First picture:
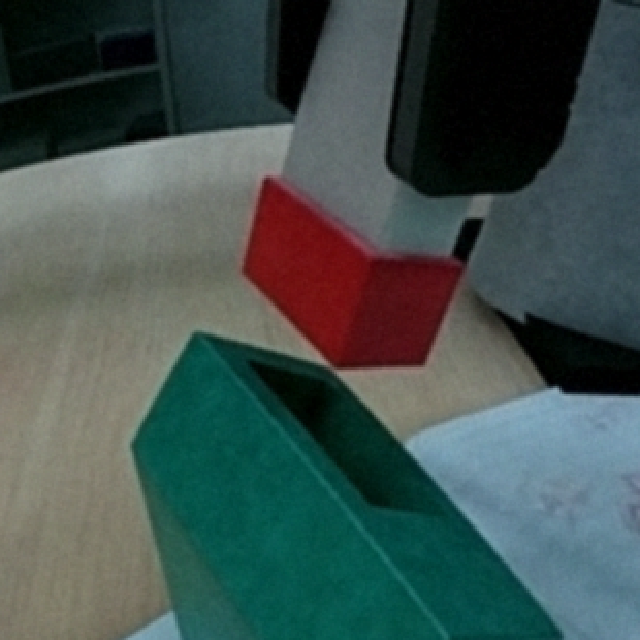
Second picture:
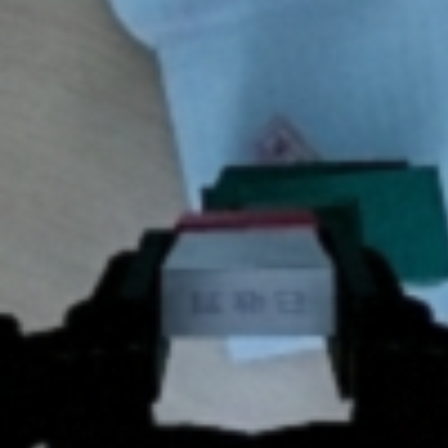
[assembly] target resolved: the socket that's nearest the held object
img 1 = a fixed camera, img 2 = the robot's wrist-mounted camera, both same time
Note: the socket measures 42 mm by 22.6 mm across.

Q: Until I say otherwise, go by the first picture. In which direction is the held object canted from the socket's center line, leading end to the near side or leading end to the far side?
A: far side
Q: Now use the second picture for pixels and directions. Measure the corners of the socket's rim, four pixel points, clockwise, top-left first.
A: x=227, y=205, x=356, y=193, x=367, y=263, x=234, y=276
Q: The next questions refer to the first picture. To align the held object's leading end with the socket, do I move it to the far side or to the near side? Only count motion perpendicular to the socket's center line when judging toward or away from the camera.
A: near side
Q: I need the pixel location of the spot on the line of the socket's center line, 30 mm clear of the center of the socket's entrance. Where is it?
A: x=447, y=302
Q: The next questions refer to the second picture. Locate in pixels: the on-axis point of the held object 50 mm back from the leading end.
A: x=247, y=284
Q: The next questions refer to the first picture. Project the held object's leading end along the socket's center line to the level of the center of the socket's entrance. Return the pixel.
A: x=284, y=379
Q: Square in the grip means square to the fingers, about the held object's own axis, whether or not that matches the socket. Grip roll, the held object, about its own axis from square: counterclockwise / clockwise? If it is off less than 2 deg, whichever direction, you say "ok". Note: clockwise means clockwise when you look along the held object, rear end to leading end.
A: ok
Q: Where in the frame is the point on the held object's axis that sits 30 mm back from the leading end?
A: x=376, y=165
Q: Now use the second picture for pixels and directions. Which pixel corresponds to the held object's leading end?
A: x=247, y=242
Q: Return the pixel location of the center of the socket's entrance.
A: x=296, y=233
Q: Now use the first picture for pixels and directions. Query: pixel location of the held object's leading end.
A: x=328, y=316
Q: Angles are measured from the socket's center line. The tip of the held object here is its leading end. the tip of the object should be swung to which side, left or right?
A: left
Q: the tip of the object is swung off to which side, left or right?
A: right
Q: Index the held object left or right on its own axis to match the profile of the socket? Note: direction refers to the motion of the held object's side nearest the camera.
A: right
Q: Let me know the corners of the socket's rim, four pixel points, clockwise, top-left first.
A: x=244, y=359, x=327, y=381, x=450, y=518, x=370, y=505
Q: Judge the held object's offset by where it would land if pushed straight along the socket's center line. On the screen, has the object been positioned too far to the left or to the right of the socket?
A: It has been positioned too far to the left.
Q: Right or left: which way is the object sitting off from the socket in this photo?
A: left
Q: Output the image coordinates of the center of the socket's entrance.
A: x=346, y=434
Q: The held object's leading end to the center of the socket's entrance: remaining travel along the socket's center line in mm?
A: 15 mm
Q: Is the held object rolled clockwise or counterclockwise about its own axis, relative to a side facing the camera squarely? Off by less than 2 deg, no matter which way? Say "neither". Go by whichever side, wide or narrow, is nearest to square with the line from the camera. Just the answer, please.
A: counterclockwise
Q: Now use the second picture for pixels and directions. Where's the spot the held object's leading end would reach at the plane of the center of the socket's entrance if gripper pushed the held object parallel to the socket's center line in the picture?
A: x=246, y=251
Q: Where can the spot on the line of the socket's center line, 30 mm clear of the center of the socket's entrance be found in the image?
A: x=305, y=211
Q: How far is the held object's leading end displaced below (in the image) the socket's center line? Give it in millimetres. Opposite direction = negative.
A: +6
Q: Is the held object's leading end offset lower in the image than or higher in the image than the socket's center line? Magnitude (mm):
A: lower, 6 mm
